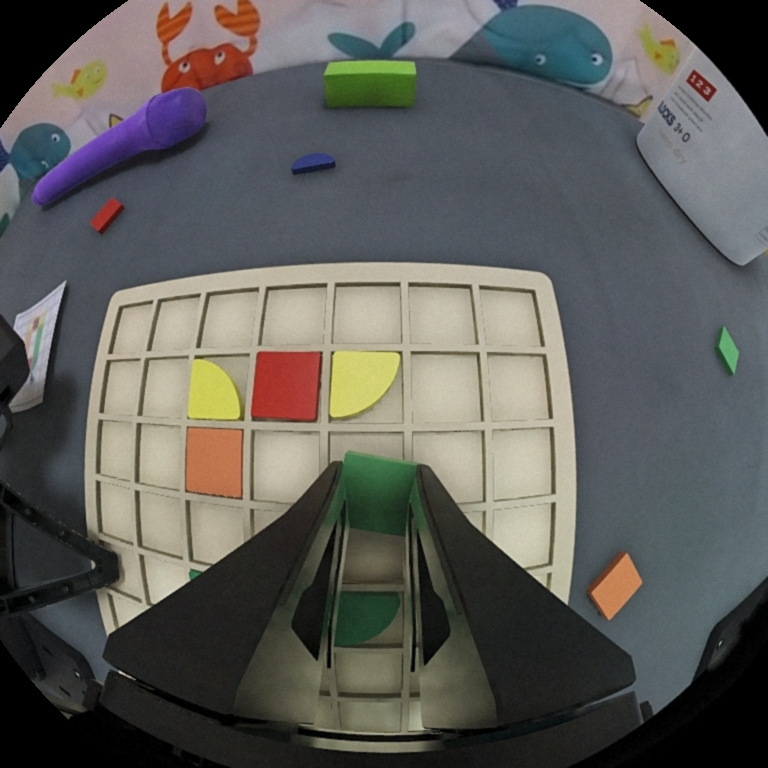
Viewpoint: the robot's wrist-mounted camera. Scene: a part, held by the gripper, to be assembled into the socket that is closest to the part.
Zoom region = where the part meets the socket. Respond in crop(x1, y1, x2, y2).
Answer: crop(250, 400, 440, 590)
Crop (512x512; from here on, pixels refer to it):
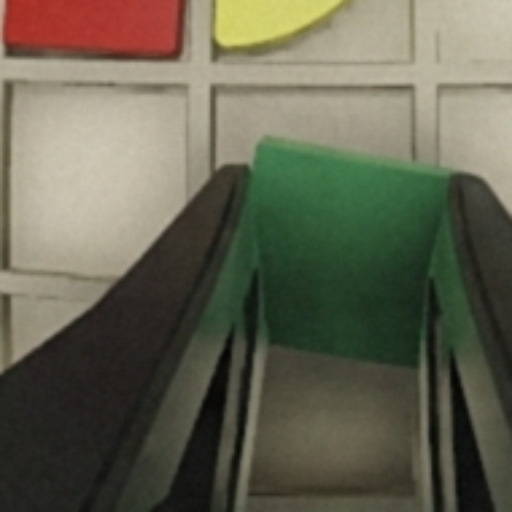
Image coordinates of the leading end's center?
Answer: (345, 249)
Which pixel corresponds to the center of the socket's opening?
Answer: (312, 188)
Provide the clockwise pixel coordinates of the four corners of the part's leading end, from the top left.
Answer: (260, 133), (466, 169), (425, 354), (229, 321)
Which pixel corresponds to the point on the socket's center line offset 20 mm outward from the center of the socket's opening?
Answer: (303, 197)
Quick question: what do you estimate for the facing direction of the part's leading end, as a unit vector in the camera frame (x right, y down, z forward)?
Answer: [0.00, 0.02, 1.00]
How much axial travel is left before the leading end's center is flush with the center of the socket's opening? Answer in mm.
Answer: Can't tell exactly when looking along the axis: about 1 to 13 mm. A look from the side would settle it.
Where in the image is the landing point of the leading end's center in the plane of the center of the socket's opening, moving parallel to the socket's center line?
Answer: (345, 244)
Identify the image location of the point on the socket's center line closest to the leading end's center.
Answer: (310, 190)
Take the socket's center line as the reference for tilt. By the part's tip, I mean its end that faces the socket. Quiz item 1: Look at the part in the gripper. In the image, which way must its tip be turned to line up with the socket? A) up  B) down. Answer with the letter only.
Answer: B
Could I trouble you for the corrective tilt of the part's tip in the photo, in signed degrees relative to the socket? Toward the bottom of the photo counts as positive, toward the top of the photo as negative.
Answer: +12°
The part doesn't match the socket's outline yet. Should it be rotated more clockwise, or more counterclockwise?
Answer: It should be rotated more counterclockwise.
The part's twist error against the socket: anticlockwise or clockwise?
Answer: The twist error is clockwise.
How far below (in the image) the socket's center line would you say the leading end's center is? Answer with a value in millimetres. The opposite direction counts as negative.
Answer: 7
